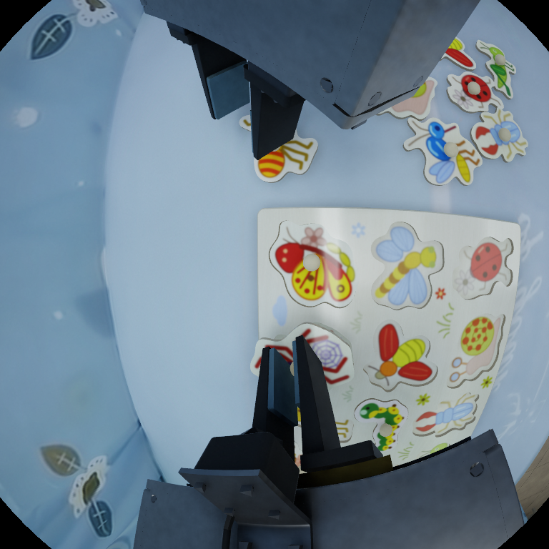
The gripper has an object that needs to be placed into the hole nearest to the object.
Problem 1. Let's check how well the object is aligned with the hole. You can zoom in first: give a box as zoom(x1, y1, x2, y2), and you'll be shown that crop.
zoom(180, 230, 390, 440)
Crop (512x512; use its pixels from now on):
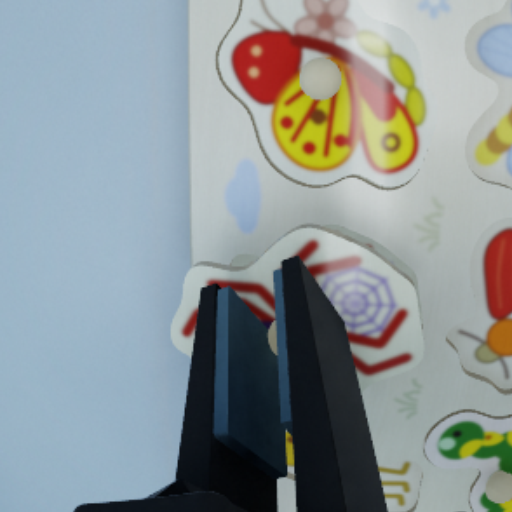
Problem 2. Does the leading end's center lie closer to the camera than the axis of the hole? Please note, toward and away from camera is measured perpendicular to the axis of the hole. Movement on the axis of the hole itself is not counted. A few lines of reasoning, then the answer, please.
Leading end at (295, 333), hole at (317, 314)
Gap along the axis ≈ 35.7 mm
Pushed straight in, it lands at (313, 281)
Its miss has a component of 30.8 px closer to the camera
Scale that way ≈ 2.71 px/mm
Offset = 30.8 / 2.71 = 11.4 mm
Final answer: Yes
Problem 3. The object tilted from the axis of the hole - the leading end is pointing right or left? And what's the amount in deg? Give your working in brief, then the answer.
Leading end at (295, 333)
10 mm back along its center line: (290, 352)
If it were straight, that would be at (289, 352)
The difference has a component of 0.7 px right
At about 3.93 px/mm, that's 0.7 / 3.93 = 0.2 mm
Its rear end leans asin(0.2 / 10) = 1° that way, so its leading end points left
Final answer: Left, 1°
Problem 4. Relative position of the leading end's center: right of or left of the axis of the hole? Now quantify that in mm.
Left, 4.4 mm
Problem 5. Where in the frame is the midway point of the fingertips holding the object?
(276, 310)
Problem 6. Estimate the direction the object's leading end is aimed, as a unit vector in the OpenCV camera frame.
[0.24, -0.12, 0.96]
